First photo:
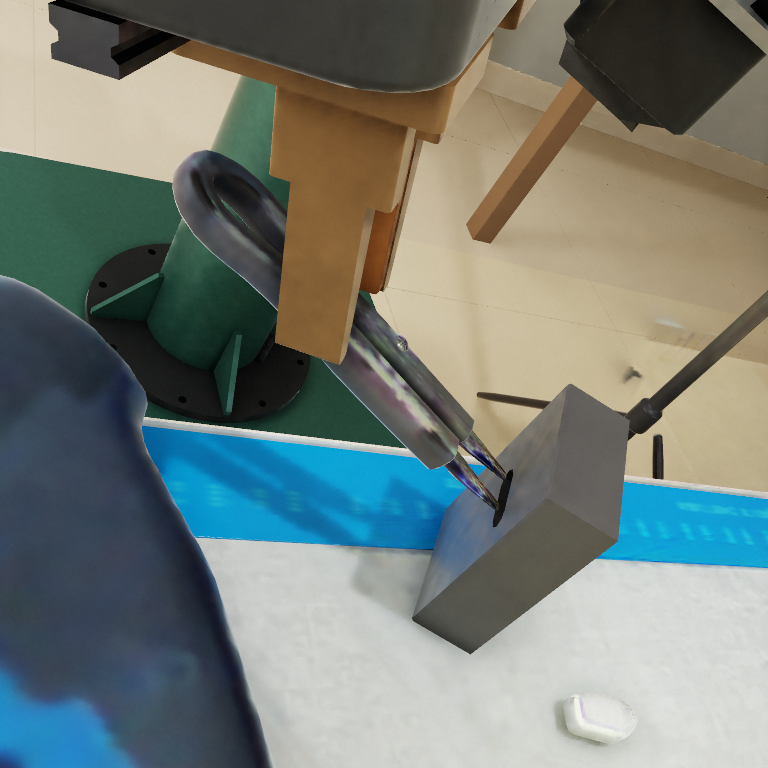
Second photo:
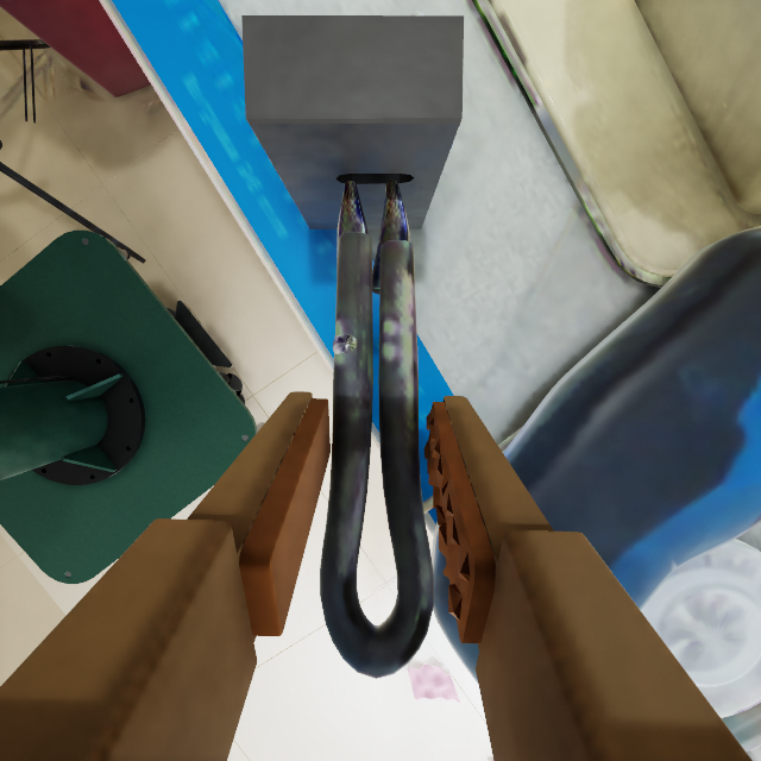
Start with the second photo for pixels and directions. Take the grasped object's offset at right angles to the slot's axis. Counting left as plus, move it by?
-0.8 mm

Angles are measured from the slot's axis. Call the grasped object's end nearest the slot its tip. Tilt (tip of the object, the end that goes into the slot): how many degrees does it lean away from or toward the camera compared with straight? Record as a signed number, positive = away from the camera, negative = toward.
19°

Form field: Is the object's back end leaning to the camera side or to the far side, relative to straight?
The back end leans 19° to the camera side.

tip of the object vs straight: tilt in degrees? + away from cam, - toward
+19°
